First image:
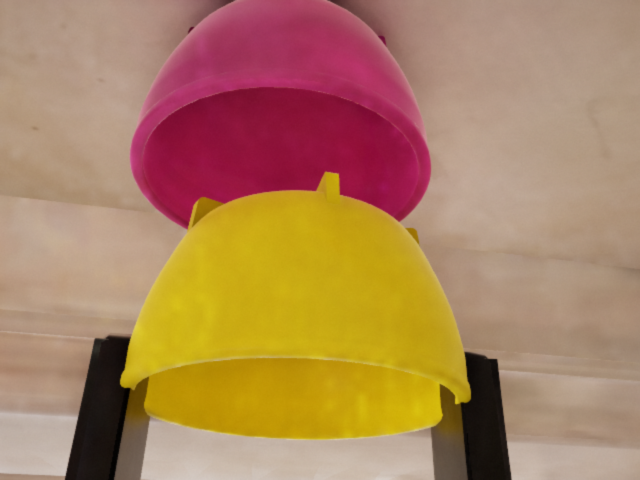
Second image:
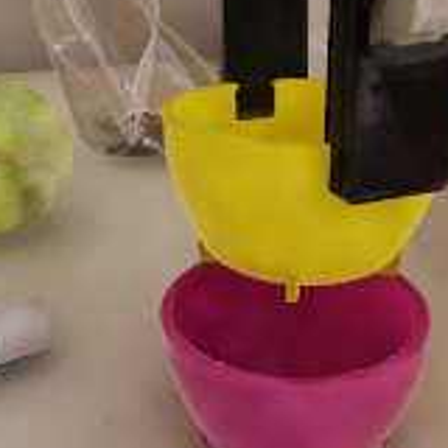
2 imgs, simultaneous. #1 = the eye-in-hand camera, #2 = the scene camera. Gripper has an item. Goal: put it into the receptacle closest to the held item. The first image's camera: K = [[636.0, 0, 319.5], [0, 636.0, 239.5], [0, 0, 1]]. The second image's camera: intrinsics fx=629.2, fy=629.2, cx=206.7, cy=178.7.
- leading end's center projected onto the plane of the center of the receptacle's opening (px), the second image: x=297, y=287

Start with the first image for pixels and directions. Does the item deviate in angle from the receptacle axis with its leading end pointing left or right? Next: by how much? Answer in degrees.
right, 1 degree
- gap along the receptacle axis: 8.9 mm
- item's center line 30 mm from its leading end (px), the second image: x=302, y=124
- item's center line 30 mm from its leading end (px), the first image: x=296, y=381

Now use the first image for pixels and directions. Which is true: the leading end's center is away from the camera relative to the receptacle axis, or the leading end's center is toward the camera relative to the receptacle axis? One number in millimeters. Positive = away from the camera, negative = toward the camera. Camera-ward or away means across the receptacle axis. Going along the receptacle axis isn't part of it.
3.6

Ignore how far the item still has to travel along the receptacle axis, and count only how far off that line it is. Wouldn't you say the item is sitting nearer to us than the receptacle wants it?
No

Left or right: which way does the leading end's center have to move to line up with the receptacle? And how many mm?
left, 4.5 mm
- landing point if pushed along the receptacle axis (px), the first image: x=303, y=194
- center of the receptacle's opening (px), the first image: x=281, y=183

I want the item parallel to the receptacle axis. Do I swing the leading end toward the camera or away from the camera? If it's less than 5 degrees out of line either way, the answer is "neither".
neither

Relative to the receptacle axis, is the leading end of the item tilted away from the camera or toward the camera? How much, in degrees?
toward, 1 degree
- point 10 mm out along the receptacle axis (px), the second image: x=291, y=260
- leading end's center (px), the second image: x=297, y=253
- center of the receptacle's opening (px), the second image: x=291, y=300
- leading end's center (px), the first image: x=302, y=231
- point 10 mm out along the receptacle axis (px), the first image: x=279, y=226

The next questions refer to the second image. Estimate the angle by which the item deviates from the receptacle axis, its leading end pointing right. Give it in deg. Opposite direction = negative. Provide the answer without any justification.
-1
